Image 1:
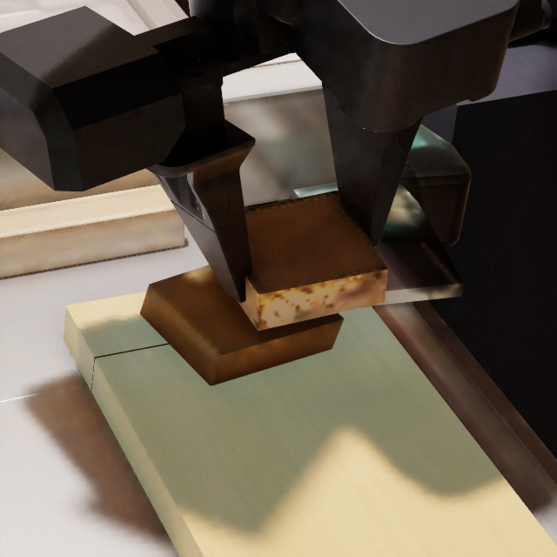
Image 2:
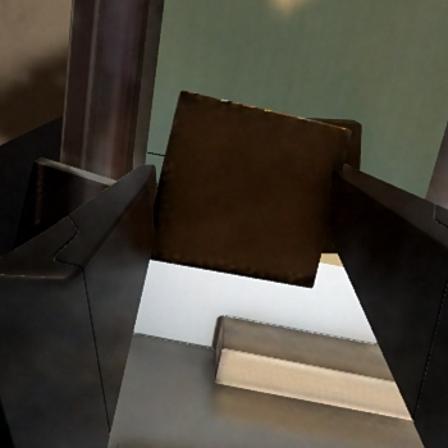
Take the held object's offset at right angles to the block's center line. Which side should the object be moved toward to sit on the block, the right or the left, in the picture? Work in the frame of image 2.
right
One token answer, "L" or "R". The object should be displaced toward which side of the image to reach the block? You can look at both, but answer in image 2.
R
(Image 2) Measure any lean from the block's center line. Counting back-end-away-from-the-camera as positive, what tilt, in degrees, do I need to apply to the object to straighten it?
-2 degrees
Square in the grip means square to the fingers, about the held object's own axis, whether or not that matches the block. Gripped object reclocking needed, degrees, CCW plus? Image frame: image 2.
+15°
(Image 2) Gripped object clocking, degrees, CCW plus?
-15°
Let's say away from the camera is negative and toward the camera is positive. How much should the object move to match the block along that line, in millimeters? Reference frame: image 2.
-8 mm
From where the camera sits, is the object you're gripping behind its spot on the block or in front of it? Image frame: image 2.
In front
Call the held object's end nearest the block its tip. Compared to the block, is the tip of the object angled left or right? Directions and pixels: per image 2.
Left.
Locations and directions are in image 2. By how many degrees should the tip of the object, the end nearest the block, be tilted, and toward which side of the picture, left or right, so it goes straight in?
4° to the right
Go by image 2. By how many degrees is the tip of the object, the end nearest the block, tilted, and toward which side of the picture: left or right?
4° to the left
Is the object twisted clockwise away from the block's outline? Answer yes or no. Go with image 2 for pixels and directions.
Yes
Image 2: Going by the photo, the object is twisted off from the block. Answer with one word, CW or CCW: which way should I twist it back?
CCW
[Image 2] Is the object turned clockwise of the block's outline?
Yes.
